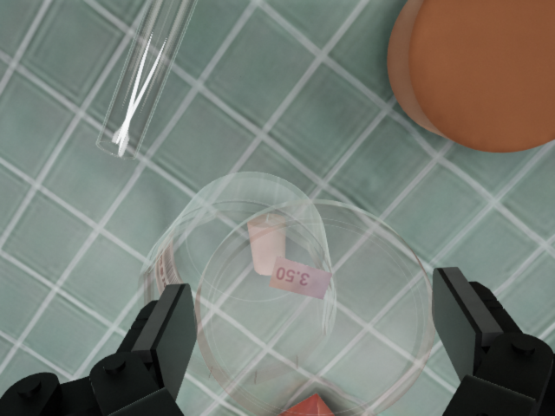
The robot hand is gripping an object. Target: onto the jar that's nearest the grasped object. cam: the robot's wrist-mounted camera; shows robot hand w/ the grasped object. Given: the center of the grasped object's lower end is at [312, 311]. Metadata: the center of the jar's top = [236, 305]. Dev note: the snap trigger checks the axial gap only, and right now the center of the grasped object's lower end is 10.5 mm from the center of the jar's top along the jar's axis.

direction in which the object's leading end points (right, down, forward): [0.06, -0.19, 0.98]
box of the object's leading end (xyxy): [200, 198, 428, 412]
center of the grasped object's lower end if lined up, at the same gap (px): [232, 319]

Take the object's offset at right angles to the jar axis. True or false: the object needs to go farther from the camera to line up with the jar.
True
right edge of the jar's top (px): [332, 316]
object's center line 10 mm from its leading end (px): [312, 323]
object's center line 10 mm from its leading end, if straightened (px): [313, 326]

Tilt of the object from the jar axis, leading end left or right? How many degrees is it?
right, 1.4°

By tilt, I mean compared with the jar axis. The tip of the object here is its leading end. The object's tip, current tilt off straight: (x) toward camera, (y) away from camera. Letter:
y

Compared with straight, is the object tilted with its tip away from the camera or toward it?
It's tilted with its tip away from the camera.
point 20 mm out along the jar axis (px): [228, 334]
